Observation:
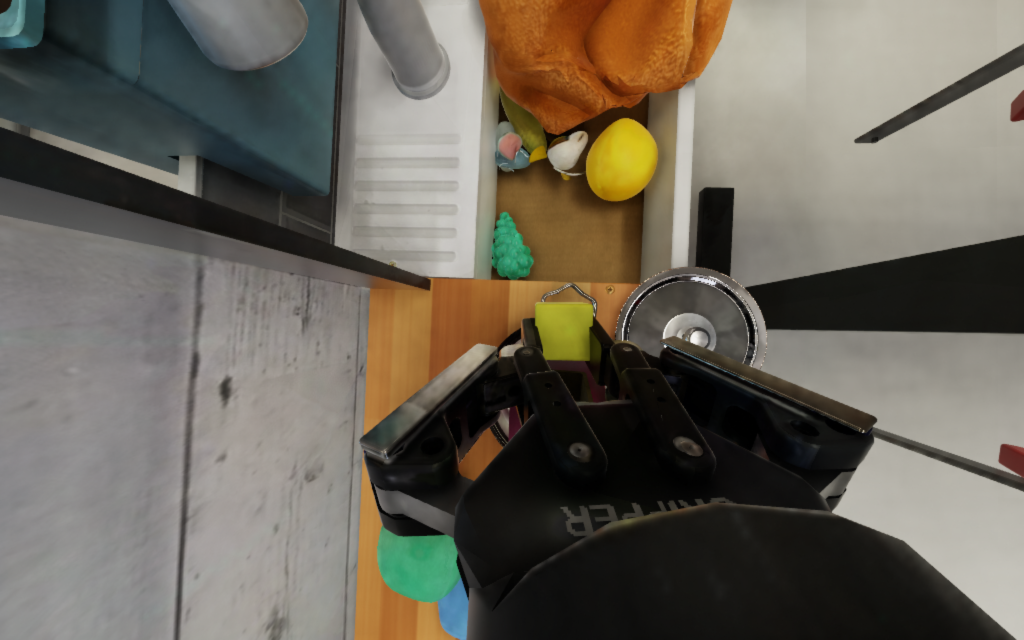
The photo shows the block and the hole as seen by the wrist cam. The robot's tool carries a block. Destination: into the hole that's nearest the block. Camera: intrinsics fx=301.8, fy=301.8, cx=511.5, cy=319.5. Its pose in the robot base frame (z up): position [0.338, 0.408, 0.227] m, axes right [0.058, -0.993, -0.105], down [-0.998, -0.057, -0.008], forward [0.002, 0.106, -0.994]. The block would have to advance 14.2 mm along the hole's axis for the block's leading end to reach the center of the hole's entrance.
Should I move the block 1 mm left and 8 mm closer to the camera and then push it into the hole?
No. Swing the block's tail end 3 degrees right and 11 degrees closer to the camera, pivoting on its leading end. Roll it 2 degrees clockwise, as seen from its tail end. Then make that move, and slide it straight in.
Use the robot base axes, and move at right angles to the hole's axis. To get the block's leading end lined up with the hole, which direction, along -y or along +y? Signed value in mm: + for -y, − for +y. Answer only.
-2
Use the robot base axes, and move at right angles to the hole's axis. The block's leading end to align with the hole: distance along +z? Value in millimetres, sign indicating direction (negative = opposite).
7
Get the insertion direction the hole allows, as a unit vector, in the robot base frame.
[-0.96, 0.00, -0.29]
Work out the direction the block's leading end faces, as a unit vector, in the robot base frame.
[-0.99, -0.04, -0.10]
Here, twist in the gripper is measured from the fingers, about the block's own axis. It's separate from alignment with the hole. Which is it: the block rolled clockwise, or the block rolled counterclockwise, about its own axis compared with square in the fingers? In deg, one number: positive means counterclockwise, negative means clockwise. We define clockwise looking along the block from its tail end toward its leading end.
-6
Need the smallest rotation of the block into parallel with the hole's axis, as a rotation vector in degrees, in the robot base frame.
[1, -11, -2]
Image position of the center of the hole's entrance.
(556, 384)
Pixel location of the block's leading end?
(560, 355)
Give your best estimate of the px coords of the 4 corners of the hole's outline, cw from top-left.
(529, 369), (582, 373), (589, 402), (524, 396)
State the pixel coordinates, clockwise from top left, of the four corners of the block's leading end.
(534, 349), (583, 350), (592, 361), (534, 360)
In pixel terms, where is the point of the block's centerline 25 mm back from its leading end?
(561, 310)
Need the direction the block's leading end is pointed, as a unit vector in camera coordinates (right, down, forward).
[0.00, 1.00, 0.09]
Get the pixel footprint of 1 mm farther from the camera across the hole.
0.9
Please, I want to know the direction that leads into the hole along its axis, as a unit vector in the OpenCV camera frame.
[-0.02, 0.96, 0.28]
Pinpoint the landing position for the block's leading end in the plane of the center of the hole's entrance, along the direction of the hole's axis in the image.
(559, 378)
